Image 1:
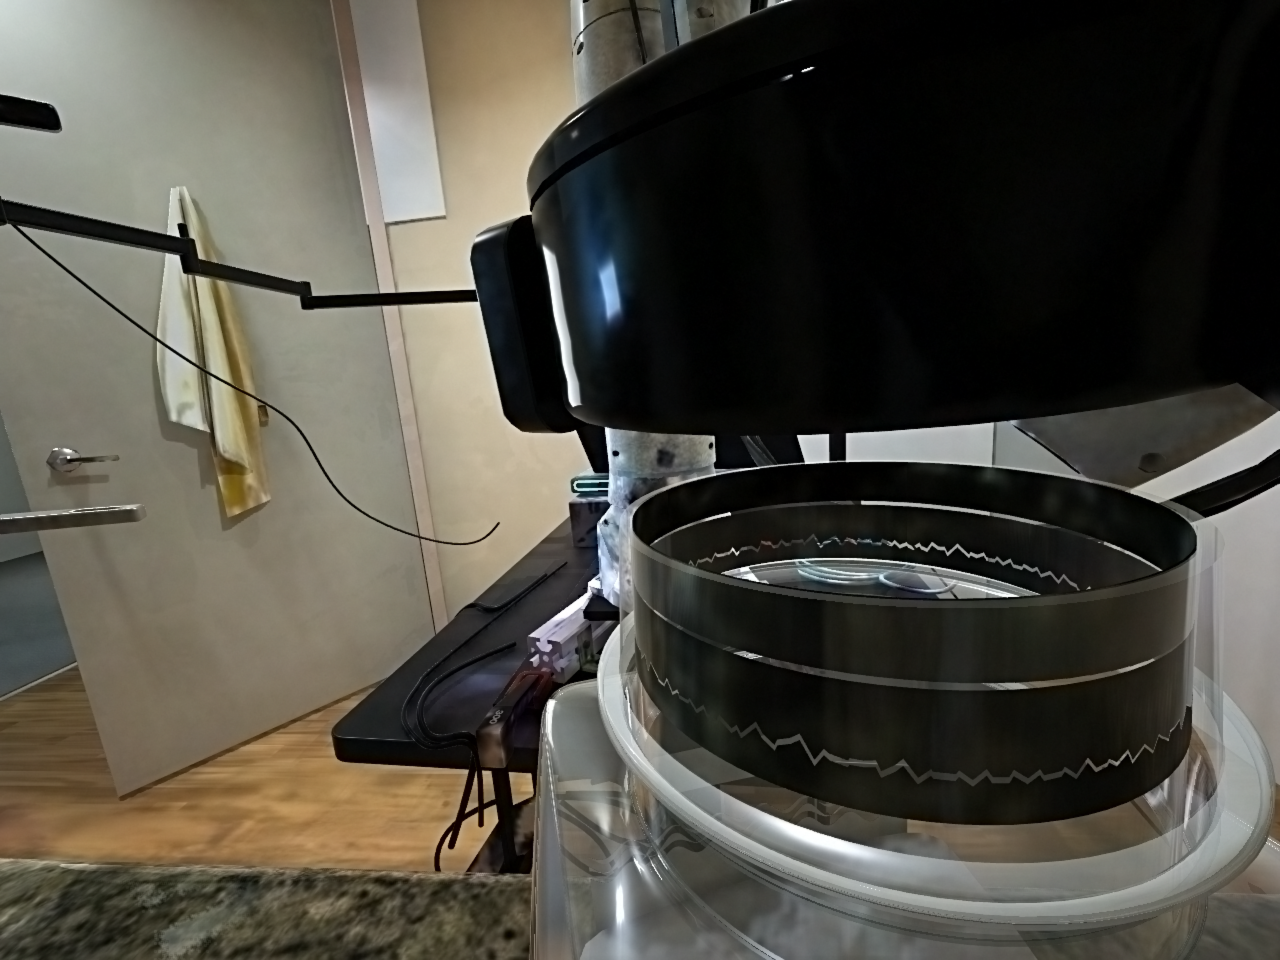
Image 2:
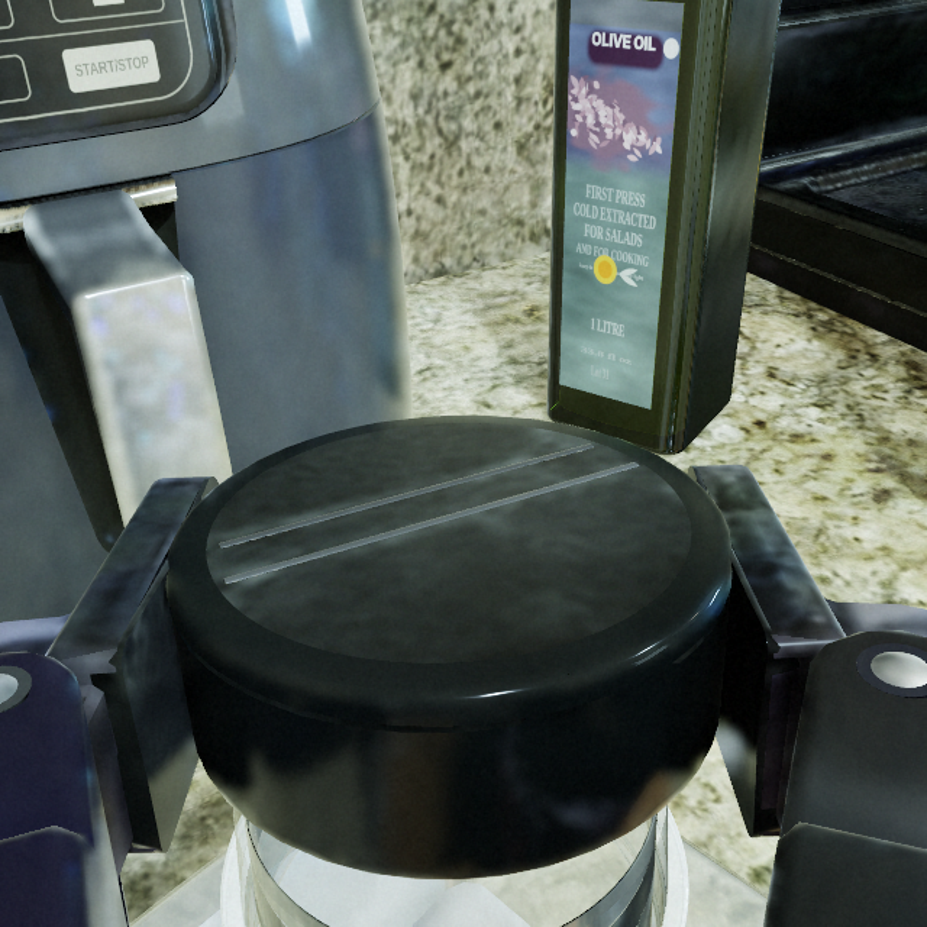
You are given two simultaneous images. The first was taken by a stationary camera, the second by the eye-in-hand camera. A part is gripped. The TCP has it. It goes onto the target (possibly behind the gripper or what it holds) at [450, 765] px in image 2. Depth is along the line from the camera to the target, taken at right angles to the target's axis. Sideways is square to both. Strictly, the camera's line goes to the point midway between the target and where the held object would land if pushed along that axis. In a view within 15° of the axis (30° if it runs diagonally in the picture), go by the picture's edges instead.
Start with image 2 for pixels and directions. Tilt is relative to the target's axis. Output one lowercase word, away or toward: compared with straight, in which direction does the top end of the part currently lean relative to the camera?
away
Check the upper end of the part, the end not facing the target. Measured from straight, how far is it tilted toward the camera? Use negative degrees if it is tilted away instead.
-6°
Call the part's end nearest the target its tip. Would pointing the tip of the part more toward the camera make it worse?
Yes
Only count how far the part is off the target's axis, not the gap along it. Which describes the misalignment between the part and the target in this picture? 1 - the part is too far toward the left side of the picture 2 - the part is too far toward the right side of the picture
2
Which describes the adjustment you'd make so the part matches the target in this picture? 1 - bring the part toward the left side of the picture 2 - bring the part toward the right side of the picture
1
